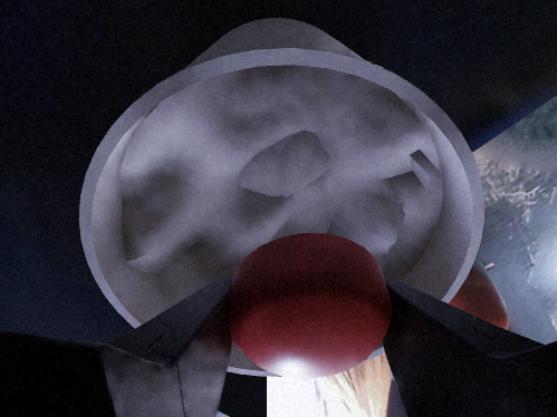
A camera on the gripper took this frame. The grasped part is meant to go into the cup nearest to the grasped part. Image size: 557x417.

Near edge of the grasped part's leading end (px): (304, 232)
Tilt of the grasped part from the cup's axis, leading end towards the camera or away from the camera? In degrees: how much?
1° towards
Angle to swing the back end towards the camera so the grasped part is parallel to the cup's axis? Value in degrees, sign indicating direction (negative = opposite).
1
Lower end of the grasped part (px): (307, 292)
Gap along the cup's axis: 3.6 mm
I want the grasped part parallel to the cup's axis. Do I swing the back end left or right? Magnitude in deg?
1° right
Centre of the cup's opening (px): (284, 263)
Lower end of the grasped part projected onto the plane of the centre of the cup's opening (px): (306, 283)
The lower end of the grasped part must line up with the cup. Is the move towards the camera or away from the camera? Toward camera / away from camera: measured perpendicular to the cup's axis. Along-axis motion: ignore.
Towards
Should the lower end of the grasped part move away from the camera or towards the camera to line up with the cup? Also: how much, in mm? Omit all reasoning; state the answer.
8.1 mm towards
